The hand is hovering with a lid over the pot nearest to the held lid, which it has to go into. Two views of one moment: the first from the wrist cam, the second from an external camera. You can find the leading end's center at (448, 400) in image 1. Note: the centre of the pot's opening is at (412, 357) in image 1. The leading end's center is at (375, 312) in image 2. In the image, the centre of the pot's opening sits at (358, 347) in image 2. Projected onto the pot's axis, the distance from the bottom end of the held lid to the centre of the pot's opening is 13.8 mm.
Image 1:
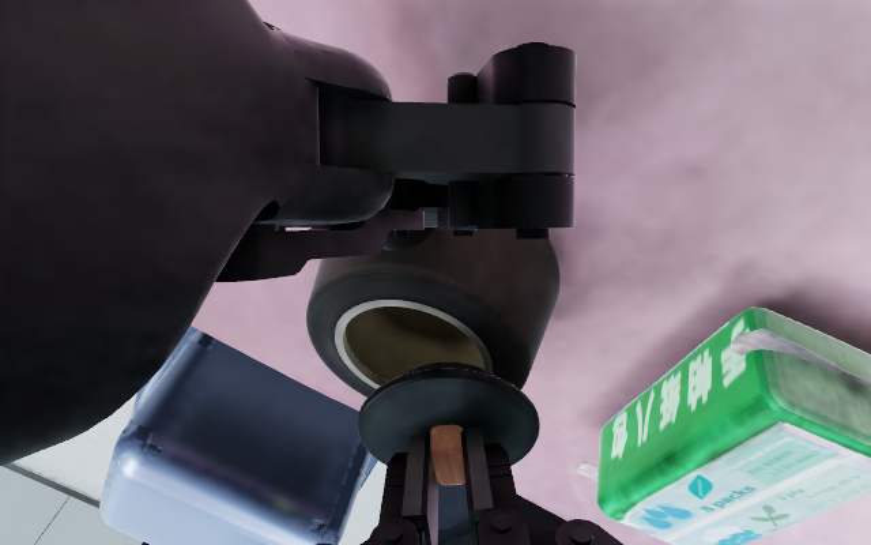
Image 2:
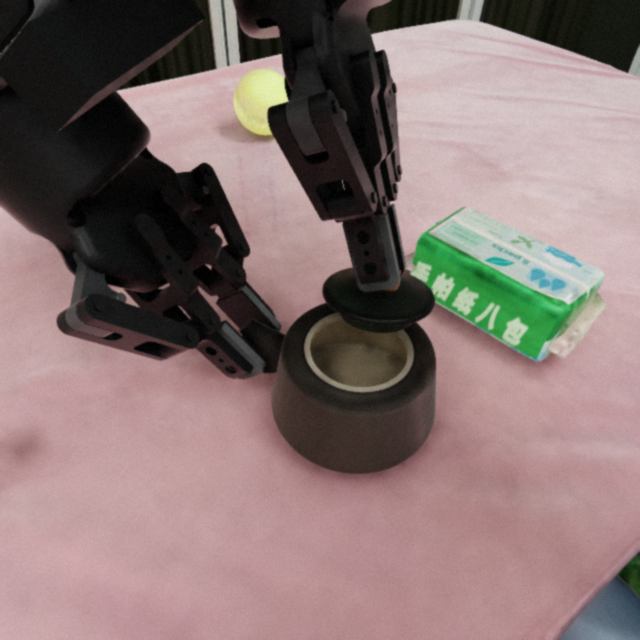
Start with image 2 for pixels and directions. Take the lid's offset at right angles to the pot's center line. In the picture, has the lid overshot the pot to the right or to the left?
It has overshot to the right.
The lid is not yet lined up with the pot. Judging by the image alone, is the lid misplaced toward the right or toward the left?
Toward the right
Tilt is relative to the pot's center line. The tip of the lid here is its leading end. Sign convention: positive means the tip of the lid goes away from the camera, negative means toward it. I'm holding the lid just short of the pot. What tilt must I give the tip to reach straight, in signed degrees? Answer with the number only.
13
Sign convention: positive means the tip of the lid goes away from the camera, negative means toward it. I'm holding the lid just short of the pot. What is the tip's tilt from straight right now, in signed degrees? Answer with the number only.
-13
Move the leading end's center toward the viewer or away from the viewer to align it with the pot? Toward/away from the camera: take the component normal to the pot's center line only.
Toward
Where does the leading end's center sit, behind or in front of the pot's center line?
Behind
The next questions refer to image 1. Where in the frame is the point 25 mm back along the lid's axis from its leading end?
(447, 465)
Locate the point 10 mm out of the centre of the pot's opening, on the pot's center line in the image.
(404, 379)
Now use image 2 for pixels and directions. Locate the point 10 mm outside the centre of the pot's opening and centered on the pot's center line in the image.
(360, 335)
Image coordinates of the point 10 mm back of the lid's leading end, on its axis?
(377, 296)
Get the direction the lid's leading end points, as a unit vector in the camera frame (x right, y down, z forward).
[-0.06, 0.84, 0.54]
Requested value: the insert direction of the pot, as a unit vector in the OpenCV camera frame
[-0.02, 0.71, 0.71]
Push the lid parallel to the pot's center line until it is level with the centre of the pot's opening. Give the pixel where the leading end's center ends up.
(373, 329)
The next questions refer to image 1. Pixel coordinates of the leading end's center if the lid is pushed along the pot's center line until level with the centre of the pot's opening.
(456, 369)
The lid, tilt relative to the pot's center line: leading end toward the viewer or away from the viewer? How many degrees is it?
Away, 5°
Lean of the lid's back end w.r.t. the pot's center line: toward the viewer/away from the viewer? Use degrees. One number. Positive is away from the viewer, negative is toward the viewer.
-5
